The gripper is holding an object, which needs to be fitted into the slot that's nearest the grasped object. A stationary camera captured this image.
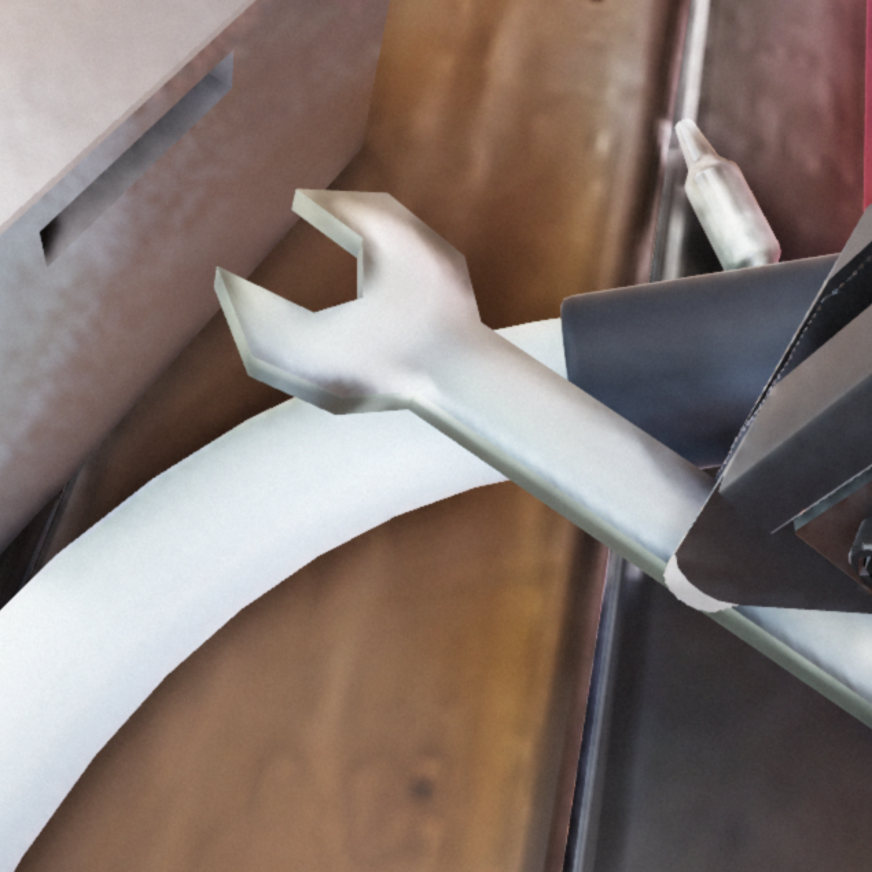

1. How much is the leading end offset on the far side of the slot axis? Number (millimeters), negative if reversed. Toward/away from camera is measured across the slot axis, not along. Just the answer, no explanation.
+2.6
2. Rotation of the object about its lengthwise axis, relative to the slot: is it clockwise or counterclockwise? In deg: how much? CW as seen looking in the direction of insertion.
7° clockwise
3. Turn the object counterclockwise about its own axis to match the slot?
yes
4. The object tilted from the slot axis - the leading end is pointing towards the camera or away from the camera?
away
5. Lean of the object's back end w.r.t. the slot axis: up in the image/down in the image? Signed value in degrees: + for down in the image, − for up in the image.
+1
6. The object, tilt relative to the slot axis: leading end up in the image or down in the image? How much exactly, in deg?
1° up
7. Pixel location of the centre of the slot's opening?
x=144, y=153
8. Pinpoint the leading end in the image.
x=256, y=234
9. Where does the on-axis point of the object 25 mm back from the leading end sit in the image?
x=445, y=365
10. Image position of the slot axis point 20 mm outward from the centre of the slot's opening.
x=297, y=254
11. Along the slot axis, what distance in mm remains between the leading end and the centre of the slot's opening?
14.4 mm
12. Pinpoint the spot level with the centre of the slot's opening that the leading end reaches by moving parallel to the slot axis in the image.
x=148, y=163
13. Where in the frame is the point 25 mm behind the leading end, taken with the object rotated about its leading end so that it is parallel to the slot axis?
x=448, y=361
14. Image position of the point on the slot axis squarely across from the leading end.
x=254, y=226
